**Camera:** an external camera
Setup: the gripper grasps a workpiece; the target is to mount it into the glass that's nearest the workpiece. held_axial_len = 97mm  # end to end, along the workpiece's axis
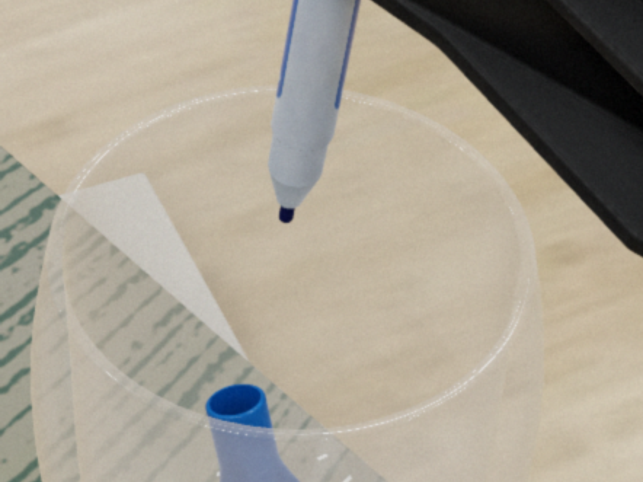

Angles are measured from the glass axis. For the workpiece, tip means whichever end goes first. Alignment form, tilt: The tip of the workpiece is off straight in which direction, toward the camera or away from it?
The tip is off straight by 2° away from the camera.
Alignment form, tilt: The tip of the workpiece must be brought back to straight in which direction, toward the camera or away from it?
The tip must be brought back 2° toward the camera.
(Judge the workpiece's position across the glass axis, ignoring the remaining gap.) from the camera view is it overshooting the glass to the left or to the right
to the left
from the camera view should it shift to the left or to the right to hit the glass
to the right
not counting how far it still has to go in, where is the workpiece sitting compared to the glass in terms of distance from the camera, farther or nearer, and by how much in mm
farther, 5.8 mm
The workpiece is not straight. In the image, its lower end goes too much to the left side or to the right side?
left
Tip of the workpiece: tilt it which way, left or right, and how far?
6° to the right
